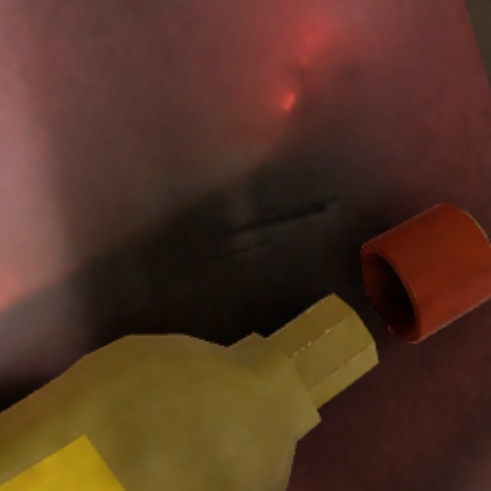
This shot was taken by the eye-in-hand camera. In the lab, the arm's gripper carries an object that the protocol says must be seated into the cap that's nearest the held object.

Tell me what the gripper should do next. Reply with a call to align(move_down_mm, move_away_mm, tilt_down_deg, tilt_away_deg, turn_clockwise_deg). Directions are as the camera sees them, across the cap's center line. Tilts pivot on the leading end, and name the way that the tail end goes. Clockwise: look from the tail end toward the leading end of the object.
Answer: align(-2.3, -1.8, -8, 1, 0)
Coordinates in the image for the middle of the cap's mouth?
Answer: x=387, y=295
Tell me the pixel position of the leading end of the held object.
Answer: x=350, y=329
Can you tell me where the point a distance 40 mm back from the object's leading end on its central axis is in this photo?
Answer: x=164, y=458
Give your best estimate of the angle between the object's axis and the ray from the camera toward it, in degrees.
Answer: 72 deg
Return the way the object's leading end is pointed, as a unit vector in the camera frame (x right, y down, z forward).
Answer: [0.84, -0.54, 0.08]
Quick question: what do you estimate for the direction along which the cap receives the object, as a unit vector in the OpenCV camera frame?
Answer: [0.90, -0.43, 0.03]
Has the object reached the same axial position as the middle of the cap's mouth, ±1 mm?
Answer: no
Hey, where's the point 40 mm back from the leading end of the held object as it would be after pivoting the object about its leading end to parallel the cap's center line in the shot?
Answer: x=148, y=431
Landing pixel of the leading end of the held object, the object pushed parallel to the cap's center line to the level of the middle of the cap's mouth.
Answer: x=390, y=307
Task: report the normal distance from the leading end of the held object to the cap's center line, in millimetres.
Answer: 2.9 mm
